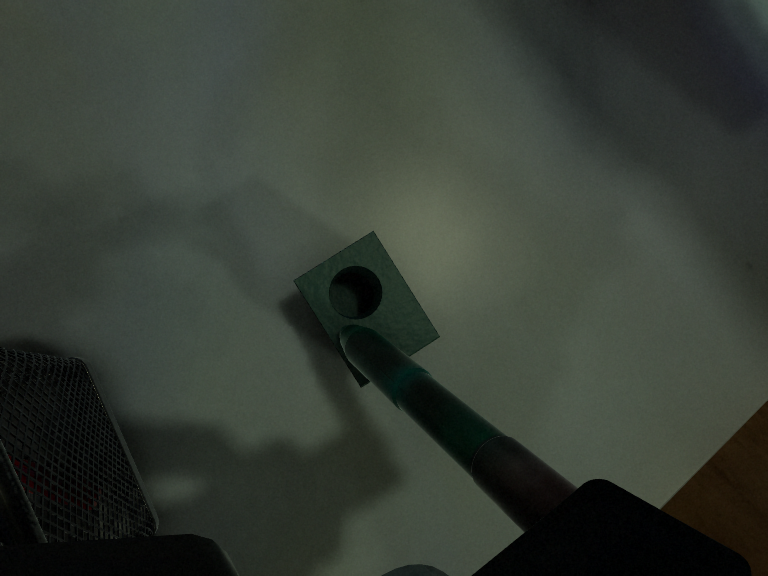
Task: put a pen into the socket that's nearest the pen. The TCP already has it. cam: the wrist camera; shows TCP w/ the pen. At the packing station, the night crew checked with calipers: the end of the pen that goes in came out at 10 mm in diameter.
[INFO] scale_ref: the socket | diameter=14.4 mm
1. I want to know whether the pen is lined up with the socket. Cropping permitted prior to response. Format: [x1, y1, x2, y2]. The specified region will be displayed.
[220, 240, 430, 450]
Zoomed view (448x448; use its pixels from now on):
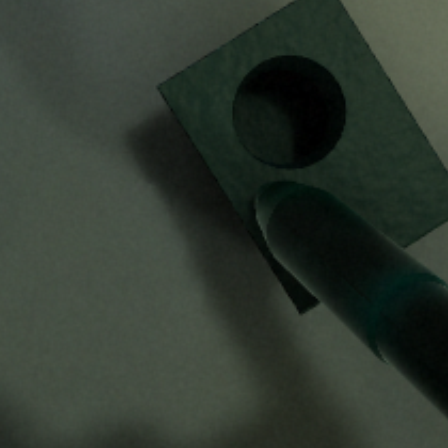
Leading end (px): (266, 193)
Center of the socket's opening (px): (289, 112)
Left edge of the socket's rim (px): (232, 112)
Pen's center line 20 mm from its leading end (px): (327, 246)
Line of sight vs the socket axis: 2°
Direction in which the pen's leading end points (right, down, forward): [-0.40, -0.24, 0.89]
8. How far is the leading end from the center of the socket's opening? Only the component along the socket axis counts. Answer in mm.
Can't tell exactly from nearly end-on: roughly 0 to 17 mm. A look from the side would help.
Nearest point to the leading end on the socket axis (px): (290, 112)
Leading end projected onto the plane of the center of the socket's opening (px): (266, 193)
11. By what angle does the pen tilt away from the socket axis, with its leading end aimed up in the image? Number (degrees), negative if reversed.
15
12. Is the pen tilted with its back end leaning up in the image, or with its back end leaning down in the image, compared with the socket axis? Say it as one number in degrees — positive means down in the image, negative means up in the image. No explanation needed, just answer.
15
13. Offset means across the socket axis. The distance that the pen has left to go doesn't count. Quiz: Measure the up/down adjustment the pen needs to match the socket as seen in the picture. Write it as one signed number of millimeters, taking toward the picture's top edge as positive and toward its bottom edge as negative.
+10 mm
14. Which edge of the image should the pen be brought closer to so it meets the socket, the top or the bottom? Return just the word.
top
